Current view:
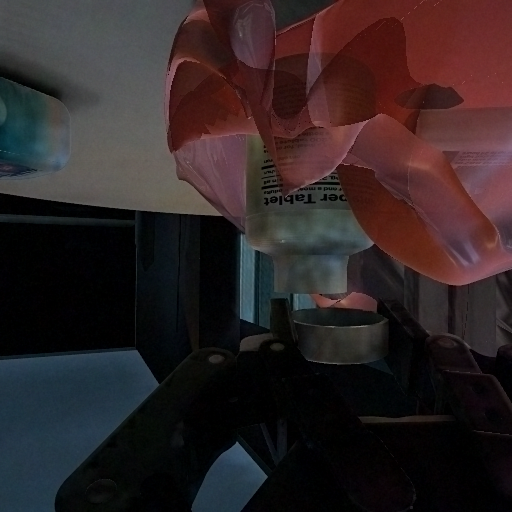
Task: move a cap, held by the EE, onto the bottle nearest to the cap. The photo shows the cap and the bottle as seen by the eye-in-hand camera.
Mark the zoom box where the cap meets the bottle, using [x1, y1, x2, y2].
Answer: [260, 200, 470, 410]
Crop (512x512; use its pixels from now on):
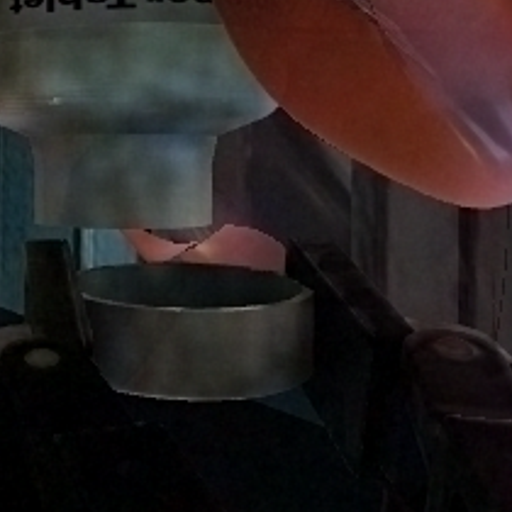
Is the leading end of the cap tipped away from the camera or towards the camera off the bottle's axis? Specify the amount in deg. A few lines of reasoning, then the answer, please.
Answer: Leading end at [184, 283]
10 mm back along its center line: [184, 345]
If it were straight, that would be at [184, 346]
The difference has a component of 0.8 px away from the camera
At about 1.2 px/mm, that's 0.8 / 1.2 = 0.7 mm
Its back end leans asin(0.7 / 10) = 4° that way, so its leading end points towards the camera
So: towards, 4°
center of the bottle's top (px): [122, 222]
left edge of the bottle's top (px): [34, 221]
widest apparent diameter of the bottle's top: 176 px
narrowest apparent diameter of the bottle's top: 12 px
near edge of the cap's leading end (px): [189, 311]
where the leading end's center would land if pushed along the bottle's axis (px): [184, 229]
